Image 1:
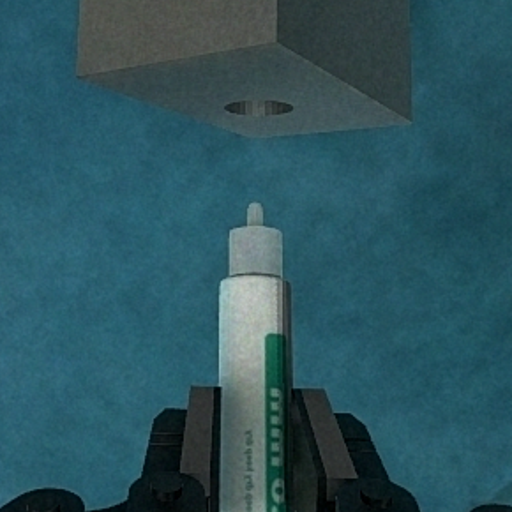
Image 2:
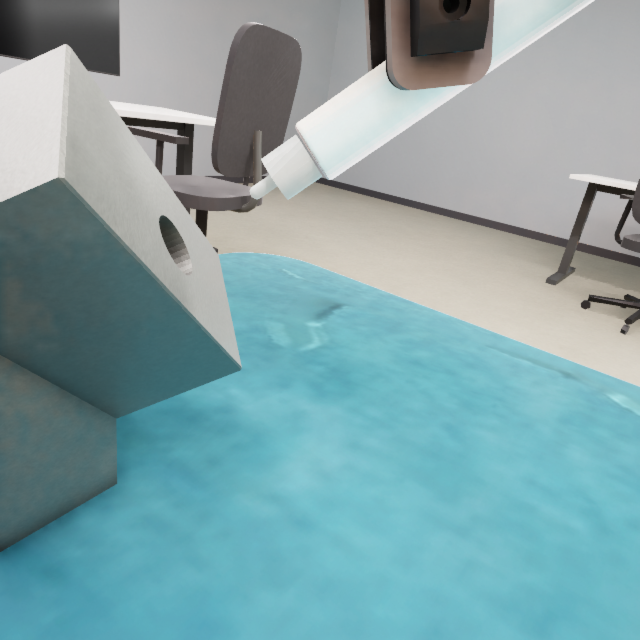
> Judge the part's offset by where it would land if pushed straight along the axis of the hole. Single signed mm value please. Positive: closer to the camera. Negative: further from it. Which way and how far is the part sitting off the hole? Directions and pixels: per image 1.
4.7
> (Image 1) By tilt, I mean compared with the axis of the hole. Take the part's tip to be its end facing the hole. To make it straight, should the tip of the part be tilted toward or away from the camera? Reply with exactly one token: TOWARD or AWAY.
TOWARD
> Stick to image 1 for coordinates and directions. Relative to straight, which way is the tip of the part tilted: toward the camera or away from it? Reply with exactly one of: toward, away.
away
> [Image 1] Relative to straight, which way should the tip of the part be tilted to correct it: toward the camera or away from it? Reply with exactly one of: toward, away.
toward
